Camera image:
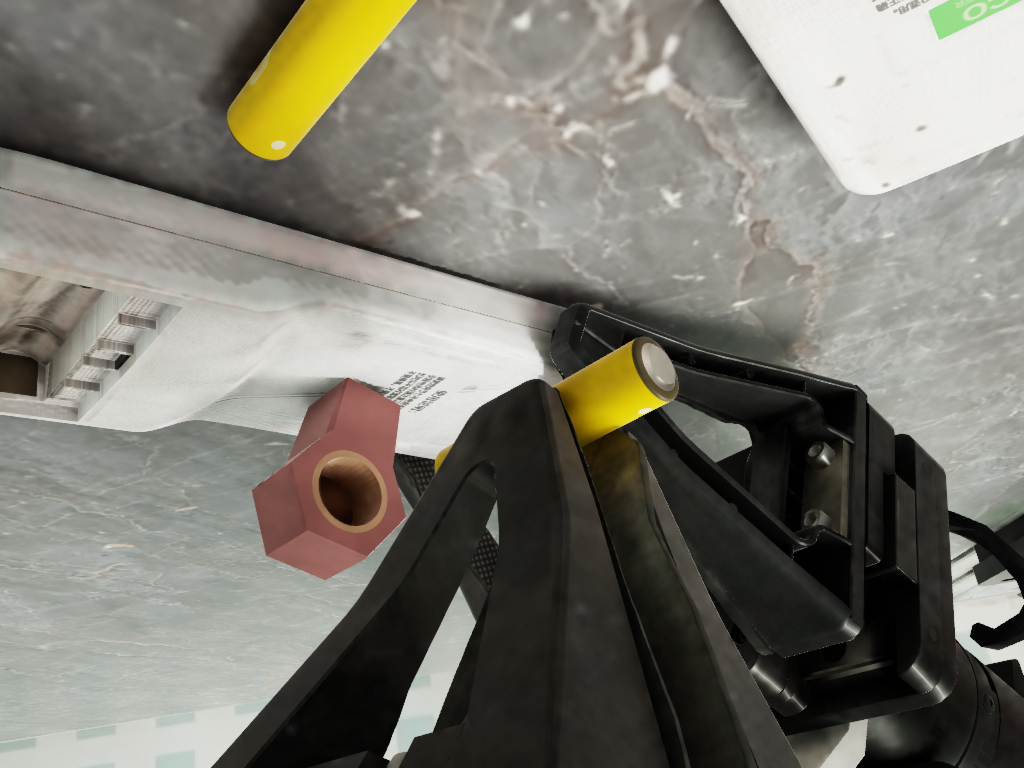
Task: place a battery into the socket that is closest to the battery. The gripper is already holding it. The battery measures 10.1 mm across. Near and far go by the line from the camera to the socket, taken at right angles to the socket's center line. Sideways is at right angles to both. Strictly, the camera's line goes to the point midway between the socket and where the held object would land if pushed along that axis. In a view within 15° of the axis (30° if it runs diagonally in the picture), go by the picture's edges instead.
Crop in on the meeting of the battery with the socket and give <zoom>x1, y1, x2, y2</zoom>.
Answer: <zoom>270, 210, 740, 680</zoom>
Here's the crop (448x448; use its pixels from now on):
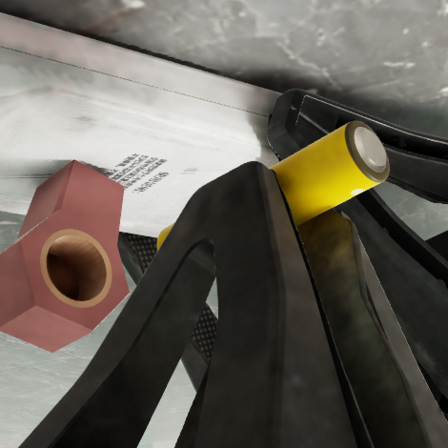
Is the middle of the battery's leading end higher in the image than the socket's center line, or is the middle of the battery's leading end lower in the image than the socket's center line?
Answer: lower
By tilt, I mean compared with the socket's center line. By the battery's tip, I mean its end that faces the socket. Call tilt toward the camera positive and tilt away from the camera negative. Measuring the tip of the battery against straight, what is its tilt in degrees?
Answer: +7°
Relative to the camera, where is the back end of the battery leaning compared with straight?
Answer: Away from the camera
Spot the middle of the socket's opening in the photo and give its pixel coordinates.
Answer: (77,267)
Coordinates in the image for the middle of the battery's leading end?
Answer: (173,256)
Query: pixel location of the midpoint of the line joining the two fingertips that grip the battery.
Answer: (267,210)
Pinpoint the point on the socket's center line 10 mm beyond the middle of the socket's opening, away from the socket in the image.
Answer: (105,250)
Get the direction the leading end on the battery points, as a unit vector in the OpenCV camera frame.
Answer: [-0.71, 0.42, 0.56]
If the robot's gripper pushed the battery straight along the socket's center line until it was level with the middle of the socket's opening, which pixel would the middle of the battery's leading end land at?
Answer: (94,301)
